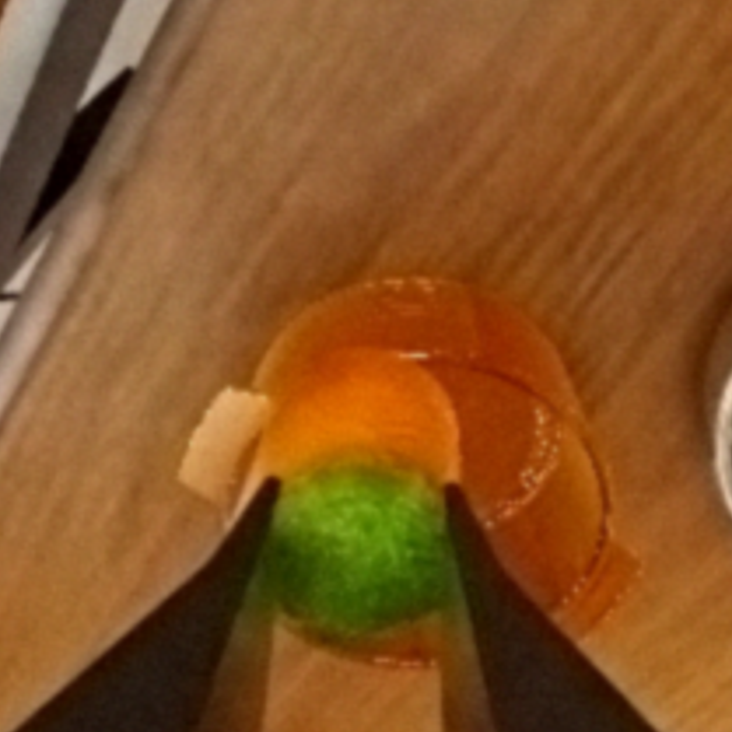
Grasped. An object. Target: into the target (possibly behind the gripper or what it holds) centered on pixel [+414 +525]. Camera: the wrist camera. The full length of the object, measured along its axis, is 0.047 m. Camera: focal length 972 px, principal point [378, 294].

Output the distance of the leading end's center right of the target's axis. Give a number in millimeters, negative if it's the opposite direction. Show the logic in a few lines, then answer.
Leading end at [361, 433], target at [414, 525]
Gap along the axis ≈ 4.8 mm
Pushed straight in, it lands at [362, 420]
Its miss has a component of 52.4 px left
Scale that way ≈ 4.85 px/mm
Offset = 52.4 / 4.85 = 10.8 mm
Final answer: -10.8
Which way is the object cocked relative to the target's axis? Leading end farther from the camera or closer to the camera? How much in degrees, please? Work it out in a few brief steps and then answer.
Leading end at [361, 433]
30 mm back along its center line: [356, 514]
If it were straight, that would be at [356, 535]
The difference has a component of 19.5 px closer to the camera
At about 4.76 px/mm, that's 19.5 / 4.76 = 4.1 mm
Its back end leans asin(4.1 / 30) = 8° that way, so its leading end points farther from the camera
Final answer: Farther, 8°
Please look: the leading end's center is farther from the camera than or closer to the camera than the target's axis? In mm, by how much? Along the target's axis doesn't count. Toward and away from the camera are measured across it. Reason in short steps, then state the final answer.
Leading end at [361, 433], target at [414, 525]
Gap along the axis ≈ 4.8 mm
Pushed straight in, it lands at [362, 420]
Its miss has a component of 104.8 px closer to the camera
Scale that way ≈ 3.97 px/mm
Offset = 104.8 / 3.97 = 26.4 mm
Final answer: Closer, 26.4 mm
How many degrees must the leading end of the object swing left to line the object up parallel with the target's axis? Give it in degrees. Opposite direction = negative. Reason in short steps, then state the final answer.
Leading end at [361, 433]
30 mm back along its center line: [356, 514]
If it were straight, that would be at [356, 535]
The difference has a component of 0.5 px left
At about 5.98 px/mm, that's 0.5 / 5.98 = 0.1 mm
Its back end leans asin(0.1 / 30) = 0° that way
Final answer: 0
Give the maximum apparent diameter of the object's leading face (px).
193 px
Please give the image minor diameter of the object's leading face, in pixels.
173 px
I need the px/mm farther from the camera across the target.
3.8
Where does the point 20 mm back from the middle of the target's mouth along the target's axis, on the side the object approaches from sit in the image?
[416, 592]
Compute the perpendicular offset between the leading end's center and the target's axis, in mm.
28.5 mm
